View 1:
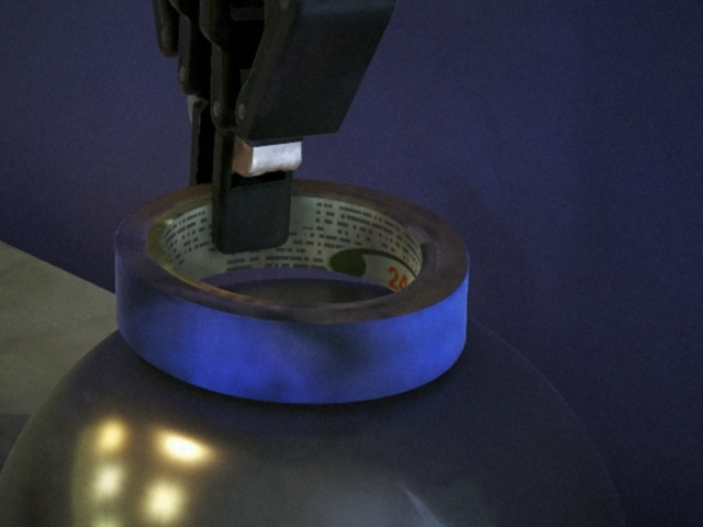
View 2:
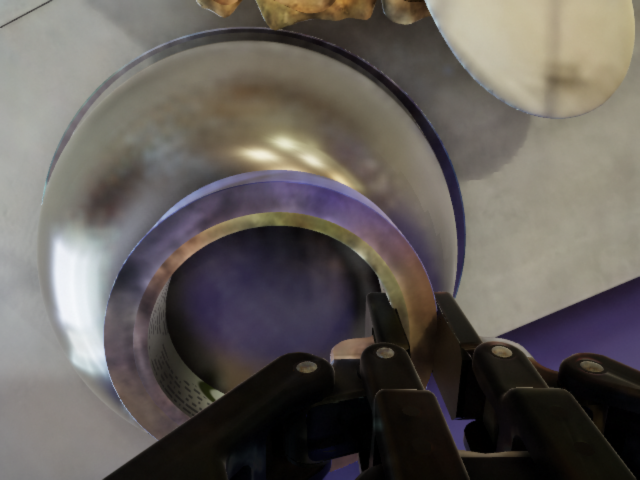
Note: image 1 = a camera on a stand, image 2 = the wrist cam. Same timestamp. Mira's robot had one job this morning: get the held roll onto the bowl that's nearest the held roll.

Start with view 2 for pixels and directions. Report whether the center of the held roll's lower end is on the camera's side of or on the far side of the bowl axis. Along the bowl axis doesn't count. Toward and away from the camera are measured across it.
camera's side
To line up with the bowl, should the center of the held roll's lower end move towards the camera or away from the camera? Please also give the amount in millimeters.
6.1 mm away
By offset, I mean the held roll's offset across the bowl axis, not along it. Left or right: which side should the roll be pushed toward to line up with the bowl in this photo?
left
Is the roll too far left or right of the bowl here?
right
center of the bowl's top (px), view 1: [322, 345]
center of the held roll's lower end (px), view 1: [292, 321]
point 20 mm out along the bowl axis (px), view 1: [325, 277]
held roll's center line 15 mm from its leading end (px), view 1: [295, 271]
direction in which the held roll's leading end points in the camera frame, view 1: [-0.06, 0.91, 0.41]
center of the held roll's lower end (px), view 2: [275, 312]
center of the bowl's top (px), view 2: [236, 320]
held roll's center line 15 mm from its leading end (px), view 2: [272, 333]
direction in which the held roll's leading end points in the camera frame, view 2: [-0.02, -0.28, 0.96]
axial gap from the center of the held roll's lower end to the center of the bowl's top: 1.5 mm
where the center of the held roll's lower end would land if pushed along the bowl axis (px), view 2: [275, 311]
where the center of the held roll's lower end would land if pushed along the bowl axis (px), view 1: [292, 326]
